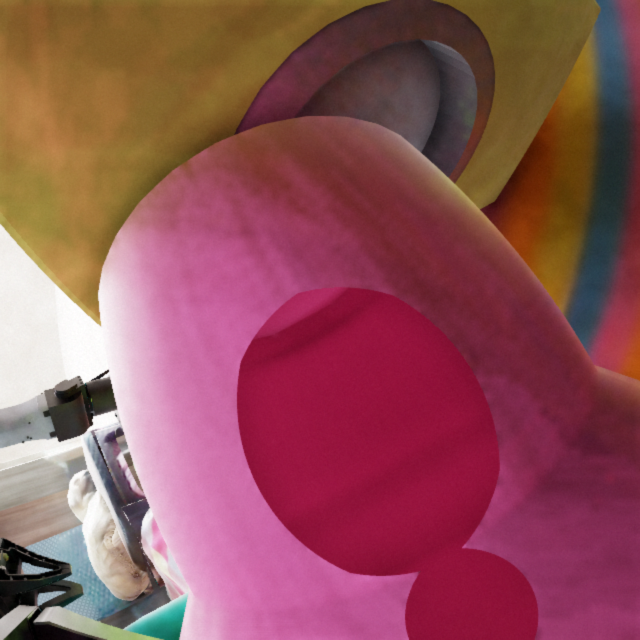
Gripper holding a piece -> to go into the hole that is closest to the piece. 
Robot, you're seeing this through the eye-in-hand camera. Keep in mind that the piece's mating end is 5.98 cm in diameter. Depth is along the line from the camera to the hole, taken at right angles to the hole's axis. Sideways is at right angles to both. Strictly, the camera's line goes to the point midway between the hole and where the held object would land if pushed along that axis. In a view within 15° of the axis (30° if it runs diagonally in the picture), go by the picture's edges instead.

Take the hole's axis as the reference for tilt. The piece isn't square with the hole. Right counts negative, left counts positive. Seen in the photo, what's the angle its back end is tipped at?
6.1°
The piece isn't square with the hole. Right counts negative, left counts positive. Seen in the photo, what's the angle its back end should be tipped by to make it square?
-6.1°
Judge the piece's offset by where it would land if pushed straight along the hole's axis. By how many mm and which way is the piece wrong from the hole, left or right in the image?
27.7 mm left
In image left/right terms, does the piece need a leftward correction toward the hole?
No
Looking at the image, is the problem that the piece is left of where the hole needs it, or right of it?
It's left of it.
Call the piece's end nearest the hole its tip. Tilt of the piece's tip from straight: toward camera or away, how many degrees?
Away, 5.9°
